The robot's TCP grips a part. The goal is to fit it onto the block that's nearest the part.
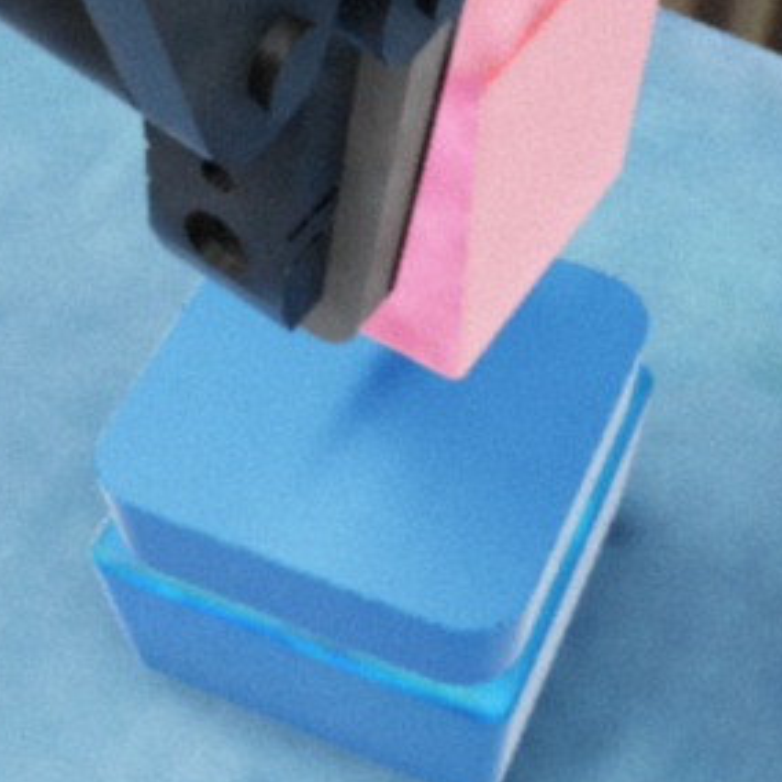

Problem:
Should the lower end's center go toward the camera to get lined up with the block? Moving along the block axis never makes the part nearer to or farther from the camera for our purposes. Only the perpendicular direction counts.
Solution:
no
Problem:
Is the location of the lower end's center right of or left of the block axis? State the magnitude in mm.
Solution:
3 mm right
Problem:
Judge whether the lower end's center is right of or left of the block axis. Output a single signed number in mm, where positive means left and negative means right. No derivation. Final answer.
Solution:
-3
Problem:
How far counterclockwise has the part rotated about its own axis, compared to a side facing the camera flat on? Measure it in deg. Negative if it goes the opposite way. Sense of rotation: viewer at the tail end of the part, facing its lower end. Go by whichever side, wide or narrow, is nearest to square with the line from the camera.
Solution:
-31
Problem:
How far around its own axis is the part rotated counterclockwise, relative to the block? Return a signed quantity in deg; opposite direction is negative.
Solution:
-9
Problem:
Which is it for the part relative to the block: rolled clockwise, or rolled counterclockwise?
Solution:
clockwise
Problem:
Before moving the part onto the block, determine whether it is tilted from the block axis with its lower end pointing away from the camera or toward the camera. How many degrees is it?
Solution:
1 deg toward
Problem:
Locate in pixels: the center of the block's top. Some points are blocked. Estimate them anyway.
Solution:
[379, 381]
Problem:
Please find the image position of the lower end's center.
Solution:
[403, 206]
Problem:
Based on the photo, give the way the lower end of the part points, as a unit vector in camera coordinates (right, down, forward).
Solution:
[-0.02, 0.45, 0.89]
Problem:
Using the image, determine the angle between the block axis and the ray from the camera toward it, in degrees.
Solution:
37
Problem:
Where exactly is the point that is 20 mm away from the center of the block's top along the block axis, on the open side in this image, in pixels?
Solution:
[376, 276]
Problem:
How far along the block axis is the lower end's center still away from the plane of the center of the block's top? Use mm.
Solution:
32 mm
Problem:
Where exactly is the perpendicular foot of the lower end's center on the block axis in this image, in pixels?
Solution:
[373, 198]
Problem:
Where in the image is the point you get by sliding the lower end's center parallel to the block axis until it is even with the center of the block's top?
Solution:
[403, 388]
